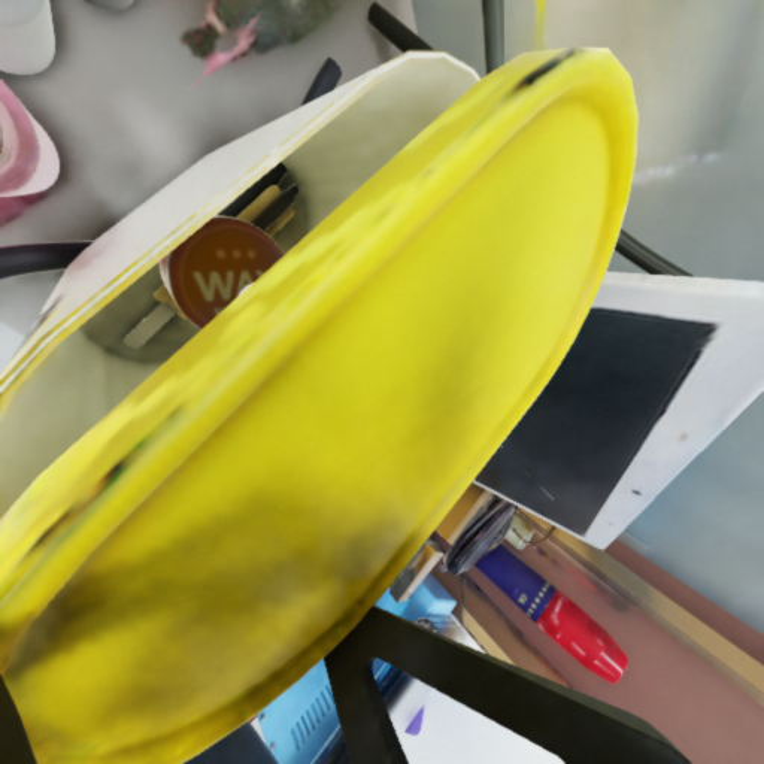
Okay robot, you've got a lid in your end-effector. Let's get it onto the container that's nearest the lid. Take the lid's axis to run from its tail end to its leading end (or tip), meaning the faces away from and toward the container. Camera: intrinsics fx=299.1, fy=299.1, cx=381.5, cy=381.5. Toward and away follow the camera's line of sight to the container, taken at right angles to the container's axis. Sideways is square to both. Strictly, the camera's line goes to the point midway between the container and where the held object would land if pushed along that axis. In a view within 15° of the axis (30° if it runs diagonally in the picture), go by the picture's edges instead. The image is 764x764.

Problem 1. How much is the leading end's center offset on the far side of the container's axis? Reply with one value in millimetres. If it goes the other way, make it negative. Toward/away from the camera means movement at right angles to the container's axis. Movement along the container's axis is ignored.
6.3

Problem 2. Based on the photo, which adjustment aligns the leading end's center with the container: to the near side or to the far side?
near side

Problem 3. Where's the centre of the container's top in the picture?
(343, 339)

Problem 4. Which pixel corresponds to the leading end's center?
(405, 403)

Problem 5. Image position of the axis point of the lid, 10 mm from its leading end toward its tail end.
(436, 425)

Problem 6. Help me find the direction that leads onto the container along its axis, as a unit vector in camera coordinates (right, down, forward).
[-0.64, -0.41, 0.64]

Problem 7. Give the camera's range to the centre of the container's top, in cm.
8.5 cm

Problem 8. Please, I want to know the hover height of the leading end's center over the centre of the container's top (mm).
24.5 mm

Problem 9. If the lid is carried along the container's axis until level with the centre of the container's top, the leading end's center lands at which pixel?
(347, 365)
